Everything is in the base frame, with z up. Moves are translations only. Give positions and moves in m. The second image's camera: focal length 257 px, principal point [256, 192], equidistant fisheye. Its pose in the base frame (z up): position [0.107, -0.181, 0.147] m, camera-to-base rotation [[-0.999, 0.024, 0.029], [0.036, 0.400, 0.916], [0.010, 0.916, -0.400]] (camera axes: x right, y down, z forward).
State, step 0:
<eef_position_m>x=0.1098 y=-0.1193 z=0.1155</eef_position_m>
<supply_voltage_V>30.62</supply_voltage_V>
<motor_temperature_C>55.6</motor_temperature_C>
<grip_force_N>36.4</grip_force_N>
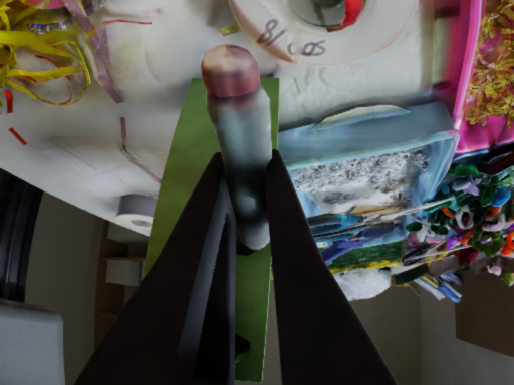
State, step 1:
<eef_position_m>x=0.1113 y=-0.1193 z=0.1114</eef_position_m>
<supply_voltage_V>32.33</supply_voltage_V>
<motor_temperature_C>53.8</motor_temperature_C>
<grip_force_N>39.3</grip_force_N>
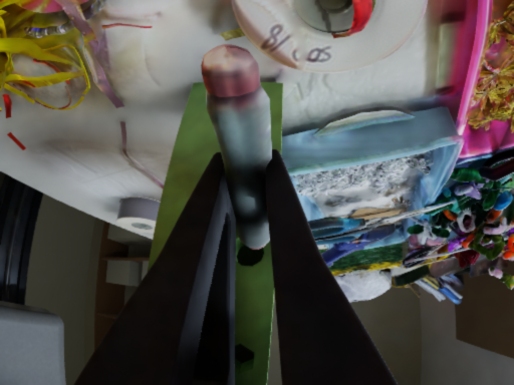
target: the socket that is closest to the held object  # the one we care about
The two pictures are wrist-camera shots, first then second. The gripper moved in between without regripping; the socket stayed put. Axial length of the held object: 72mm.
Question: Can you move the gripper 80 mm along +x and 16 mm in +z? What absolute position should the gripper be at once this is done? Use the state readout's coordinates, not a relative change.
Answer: x=0.1913 y=-0.1193 z=0.1274
